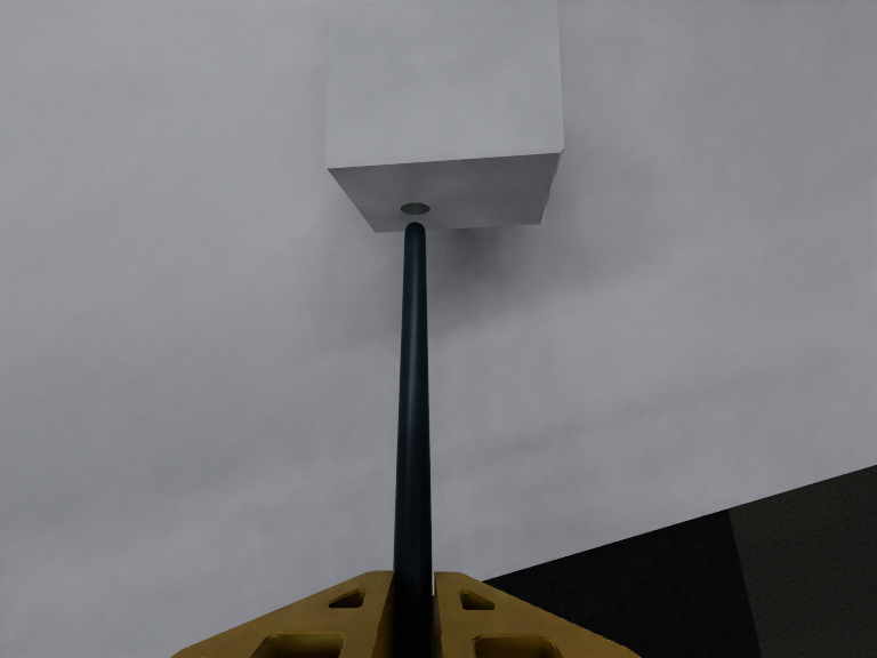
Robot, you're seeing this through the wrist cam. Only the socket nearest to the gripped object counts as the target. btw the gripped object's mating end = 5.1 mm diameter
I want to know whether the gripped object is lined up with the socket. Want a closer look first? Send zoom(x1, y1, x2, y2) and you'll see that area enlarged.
zoom(310, 170, 480, 340)
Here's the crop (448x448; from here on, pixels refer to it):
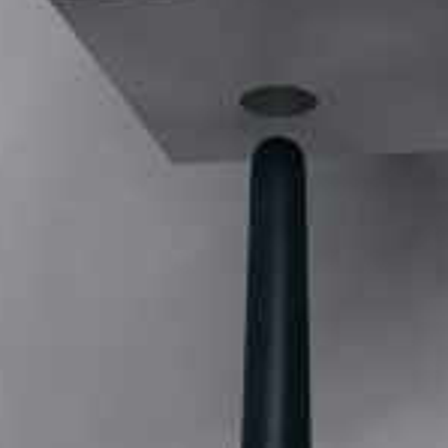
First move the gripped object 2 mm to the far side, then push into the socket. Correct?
Not yet. That move goes the wrong way. Swing the gripped object's rear end 2° to the far side, pivoting on its leading end. Move the gripped object 2 mm to the near side. Then slide it straight in.
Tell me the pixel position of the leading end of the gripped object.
(278, 139)
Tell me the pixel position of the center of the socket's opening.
(278, 102)
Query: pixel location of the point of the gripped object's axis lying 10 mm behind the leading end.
(277, 257)
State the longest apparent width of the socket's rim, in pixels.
79
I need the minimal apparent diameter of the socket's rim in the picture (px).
32
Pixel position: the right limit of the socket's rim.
(318, 102)
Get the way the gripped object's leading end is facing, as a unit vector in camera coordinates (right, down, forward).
[0.00, -0.98, 0.18]
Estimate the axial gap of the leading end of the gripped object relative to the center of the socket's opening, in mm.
2
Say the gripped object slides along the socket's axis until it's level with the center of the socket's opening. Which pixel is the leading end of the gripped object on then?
(278, 114)
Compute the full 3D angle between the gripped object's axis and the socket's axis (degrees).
2
